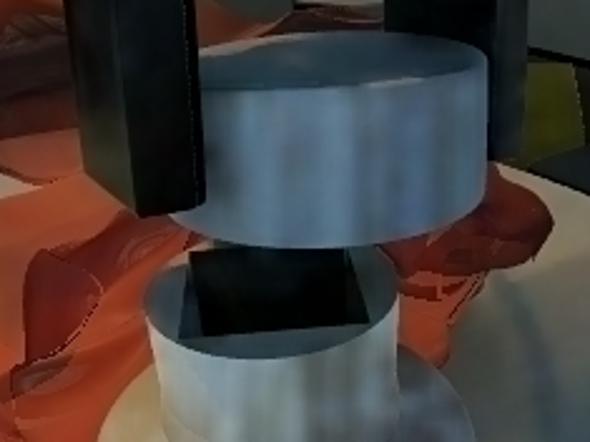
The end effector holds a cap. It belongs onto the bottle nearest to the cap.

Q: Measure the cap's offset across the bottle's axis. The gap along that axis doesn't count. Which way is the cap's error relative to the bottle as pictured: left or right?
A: Right
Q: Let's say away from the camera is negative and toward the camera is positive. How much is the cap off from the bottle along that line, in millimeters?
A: -7 mm
